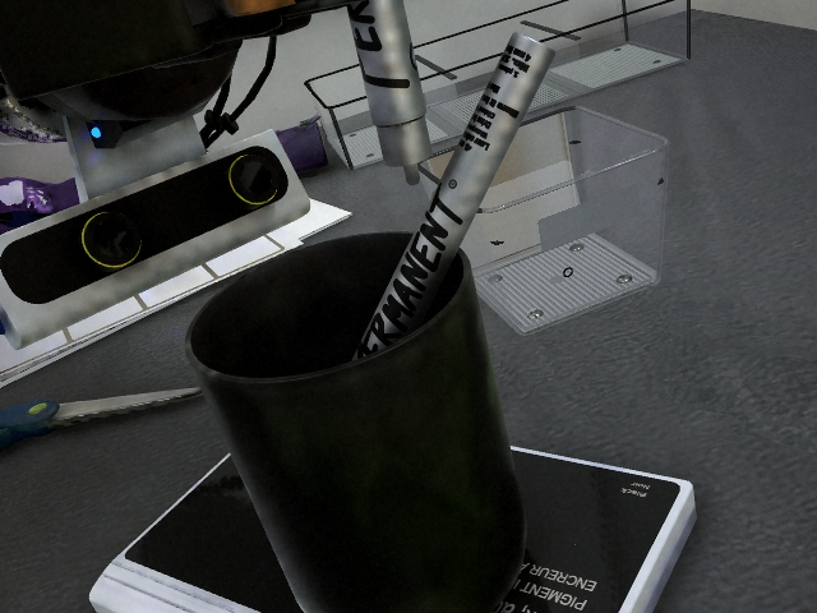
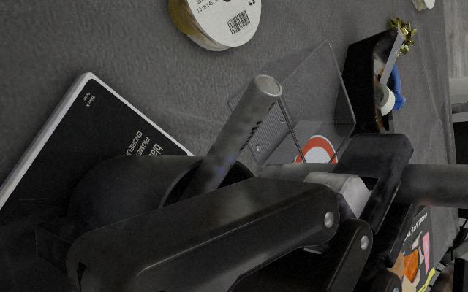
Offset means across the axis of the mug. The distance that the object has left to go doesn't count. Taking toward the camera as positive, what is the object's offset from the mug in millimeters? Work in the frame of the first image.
6.5 mm

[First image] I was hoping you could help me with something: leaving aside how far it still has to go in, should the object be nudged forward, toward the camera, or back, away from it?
back

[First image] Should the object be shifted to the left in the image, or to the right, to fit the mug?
It should be shifted to the left.

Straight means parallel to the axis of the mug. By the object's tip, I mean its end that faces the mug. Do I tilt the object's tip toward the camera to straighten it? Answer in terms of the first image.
No.

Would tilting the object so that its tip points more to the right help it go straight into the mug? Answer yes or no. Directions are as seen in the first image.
yes

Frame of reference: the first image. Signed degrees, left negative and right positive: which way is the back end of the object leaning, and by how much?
+2°
